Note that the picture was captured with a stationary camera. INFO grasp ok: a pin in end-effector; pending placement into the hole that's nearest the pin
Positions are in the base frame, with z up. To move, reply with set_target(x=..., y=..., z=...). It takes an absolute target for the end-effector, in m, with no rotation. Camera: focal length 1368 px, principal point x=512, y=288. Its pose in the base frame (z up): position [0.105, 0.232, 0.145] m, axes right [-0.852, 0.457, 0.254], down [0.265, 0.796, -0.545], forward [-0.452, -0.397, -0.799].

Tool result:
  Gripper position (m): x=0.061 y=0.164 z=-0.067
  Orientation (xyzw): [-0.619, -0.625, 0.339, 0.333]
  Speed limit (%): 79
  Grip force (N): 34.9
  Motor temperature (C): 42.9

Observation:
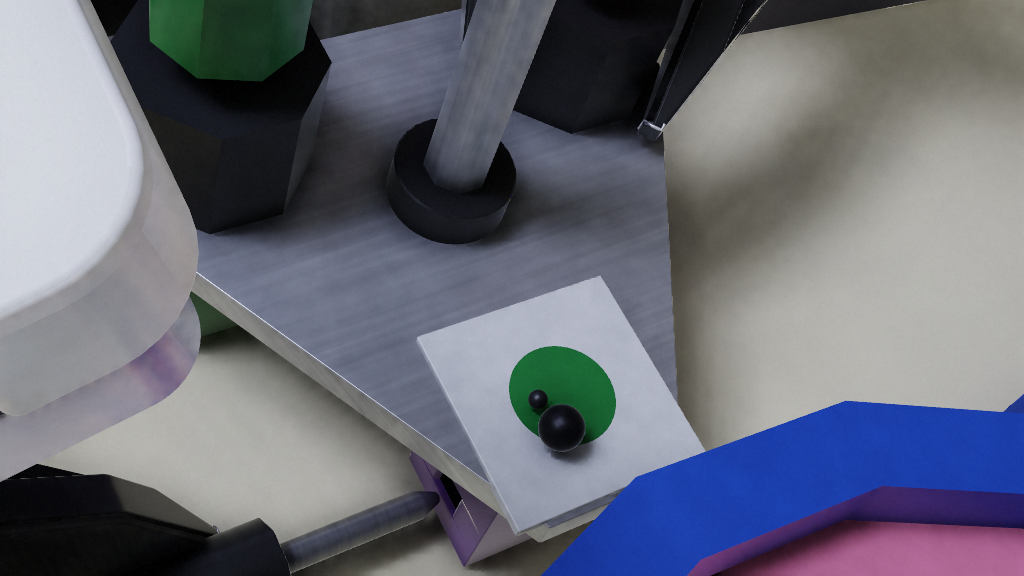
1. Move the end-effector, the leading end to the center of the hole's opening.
set_target(x=0.059, y=0.164, z=-0.065)
